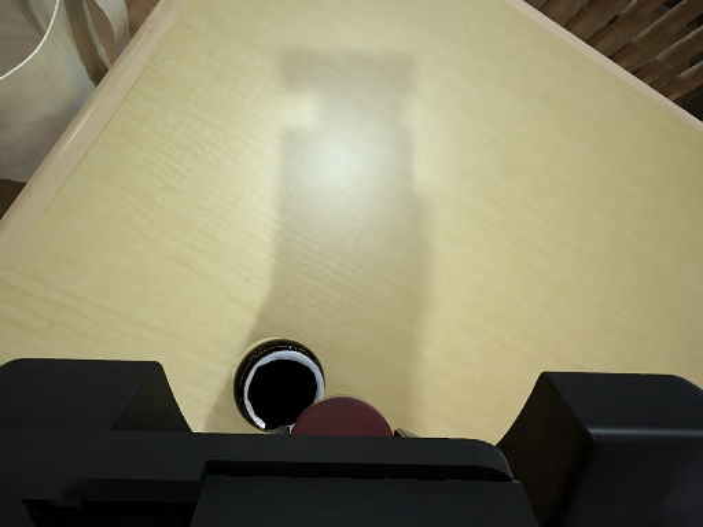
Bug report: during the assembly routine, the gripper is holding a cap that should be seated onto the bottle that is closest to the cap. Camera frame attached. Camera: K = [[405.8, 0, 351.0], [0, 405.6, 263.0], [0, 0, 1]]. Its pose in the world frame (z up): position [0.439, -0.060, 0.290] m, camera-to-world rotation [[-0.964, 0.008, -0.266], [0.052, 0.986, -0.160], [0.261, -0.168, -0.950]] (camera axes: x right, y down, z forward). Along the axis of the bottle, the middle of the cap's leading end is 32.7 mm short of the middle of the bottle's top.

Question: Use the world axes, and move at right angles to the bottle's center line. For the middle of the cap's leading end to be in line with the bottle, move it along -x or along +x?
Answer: +x
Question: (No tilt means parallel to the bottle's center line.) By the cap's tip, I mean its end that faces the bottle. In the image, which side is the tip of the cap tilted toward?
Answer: Right
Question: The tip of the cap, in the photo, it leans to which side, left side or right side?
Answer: right
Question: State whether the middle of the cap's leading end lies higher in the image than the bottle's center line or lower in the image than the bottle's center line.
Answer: Lower
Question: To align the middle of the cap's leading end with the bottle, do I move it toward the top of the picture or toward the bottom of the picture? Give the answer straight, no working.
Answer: Up
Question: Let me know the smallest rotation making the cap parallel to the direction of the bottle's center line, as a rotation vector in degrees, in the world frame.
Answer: [-5, -13, 0]
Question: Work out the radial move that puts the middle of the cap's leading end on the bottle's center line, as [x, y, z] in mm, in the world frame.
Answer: [17.4, -19.0, 0.0]
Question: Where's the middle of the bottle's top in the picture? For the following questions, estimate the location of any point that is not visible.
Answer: (285, 391)
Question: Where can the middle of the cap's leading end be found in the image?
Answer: (341, 449)
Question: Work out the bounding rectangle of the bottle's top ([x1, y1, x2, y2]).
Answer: [244, 350, 324, 433]
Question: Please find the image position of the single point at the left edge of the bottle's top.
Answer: (243, 392)
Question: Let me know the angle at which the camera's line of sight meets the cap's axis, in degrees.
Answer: 10°
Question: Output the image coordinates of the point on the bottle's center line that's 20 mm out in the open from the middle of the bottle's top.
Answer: (290, 397)
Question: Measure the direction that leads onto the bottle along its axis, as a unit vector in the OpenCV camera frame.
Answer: [-0.26, 0.17, 0.95]
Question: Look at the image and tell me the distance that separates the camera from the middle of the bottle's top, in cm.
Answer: 19.6 cm
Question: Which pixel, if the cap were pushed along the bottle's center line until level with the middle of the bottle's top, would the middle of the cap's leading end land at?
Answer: (324, 430)
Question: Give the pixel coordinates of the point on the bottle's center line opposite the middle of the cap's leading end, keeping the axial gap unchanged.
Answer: (294, 402)
